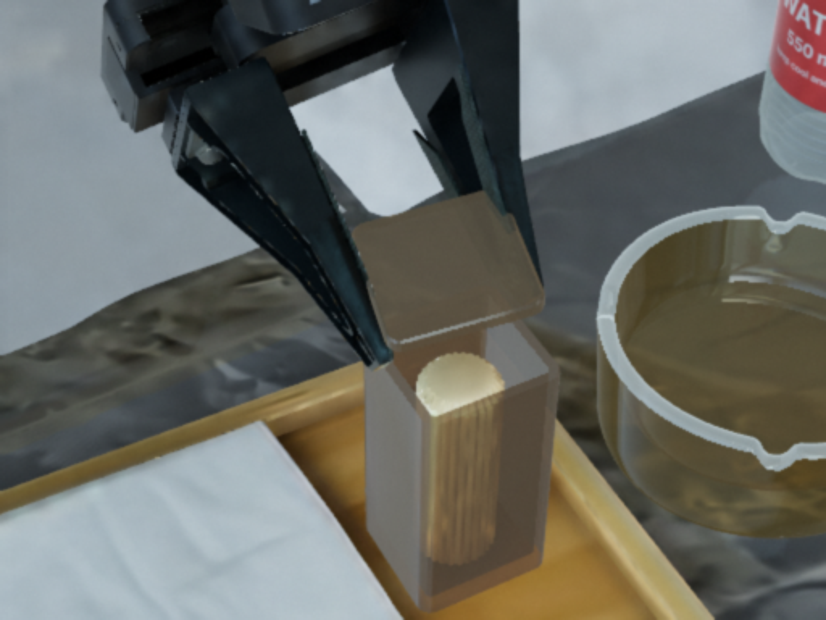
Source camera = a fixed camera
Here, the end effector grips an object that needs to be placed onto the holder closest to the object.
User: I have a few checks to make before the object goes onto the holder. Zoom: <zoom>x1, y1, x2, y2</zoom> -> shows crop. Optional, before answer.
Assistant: <zoom>250, 70, 680, 500</zoom>
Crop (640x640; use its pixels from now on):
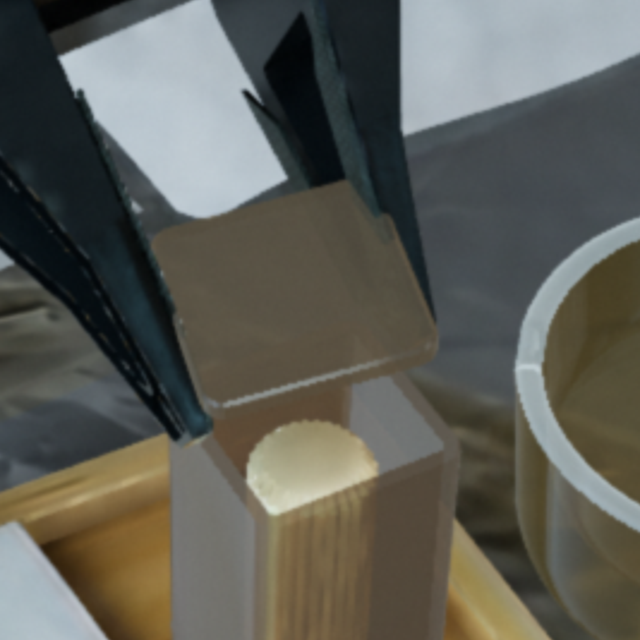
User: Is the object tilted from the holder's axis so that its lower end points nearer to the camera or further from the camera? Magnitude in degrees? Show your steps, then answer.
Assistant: If it were straight, the object would be seen about 48° from end-on
It's seen about 39° from end-on
Its back end leans 48 - 39 = 9° nearer to the camera, so its lower end points further from the camera
Final answer: 9° further
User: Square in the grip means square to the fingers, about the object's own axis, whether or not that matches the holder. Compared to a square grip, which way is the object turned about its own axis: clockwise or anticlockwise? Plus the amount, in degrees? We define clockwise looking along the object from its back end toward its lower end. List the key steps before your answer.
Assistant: Across its lower end, its midline runs from (175, 333) to (408, 269)
Square in the fingers, that would run from (184, 351) to (398, 252)
So it's rolled about 12° clockwise
Final answer: 12° clockwise
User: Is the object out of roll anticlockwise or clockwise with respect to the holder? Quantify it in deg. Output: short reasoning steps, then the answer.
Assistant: Across its lower end, its midline runs from (175, 333) to (408, 269)
Matched to the holder, that would run from (185, 352) to (397, 251)
So it's rolled about 12° clockwise
Final answer: 12° clockwise
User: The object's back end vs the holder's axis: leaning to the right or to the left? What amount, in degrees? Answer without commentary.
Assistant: 5° left
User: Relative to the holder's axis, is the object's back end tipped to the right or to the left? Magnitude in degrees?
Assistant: 5° left
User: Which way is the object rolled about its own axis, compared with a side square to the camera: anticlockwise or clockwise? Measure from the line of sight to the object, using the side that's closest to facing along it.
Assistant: Anticlockwise
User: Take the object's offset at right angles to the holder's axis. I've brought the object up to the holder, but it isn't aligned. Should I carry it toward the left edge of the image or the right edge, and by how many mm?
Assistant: The right edge, 4.0 mm
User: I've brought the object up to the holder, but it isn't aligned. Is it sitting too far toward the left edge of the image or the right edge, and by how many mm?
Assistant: The left edge, 4.0 mm
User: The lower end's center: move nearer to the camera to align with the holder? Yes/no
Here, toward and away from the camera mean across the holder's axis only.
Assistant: No
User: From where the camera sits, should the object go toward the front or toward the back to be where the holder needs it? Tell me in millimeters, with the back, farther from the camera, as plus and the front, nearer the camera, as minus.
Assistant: +1.9 mm
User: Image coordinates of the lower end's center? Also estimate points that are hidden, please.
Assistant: (292, 301)
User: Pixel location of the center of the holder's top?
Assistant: (312, 419)
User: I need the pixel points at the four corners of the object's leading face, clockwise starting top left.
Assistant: (145, 246), (372, 185), (446, 359), (207, 425)
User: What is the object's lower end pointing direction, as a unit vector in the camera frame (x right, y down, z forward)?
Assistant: [0.08, 0.60, 0.79]
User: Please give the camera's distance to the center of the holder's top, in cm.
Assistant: 45.3 cm
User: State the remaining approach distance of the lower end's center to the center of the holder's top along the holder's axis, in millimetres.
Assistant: 28.9 mm
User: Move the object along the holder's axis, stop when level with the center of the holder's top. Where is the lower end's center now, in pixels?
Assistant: (289, 426)
